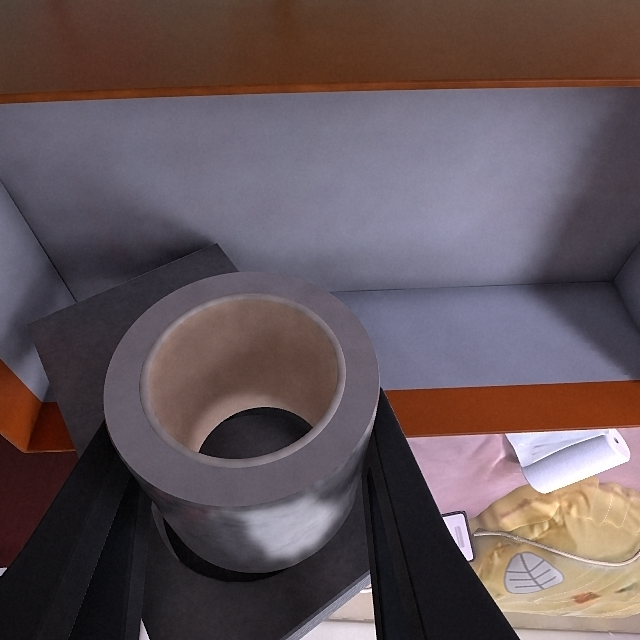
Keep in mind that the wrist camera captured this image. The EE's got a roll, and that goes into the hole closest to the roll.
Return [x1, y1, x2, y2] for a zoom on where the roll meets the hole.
[120, 250, 510, 640]
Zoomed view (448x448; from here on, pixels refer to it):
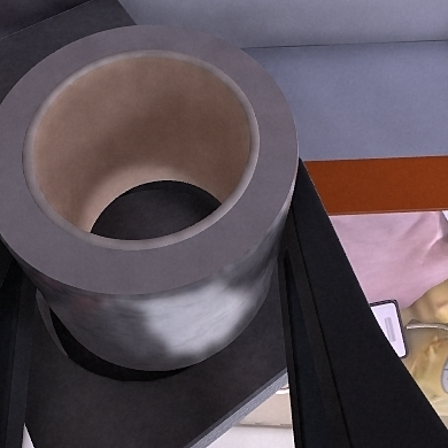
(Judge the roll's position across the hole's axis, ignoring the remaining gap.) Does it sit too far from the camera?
No.
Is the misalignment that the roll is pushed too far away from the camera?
No
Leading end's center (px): (162, 249)
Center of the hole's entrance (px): (145, 261)
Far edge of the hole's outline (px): (121, 171)
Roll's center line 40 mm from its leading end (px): (144, 146)
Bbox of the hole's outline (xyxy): [36, 167, 251, 381]
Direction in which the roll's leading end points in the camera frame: [-0.02, 0.62, 0.78]
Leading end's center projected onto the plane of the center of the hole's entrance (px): (170, 282)
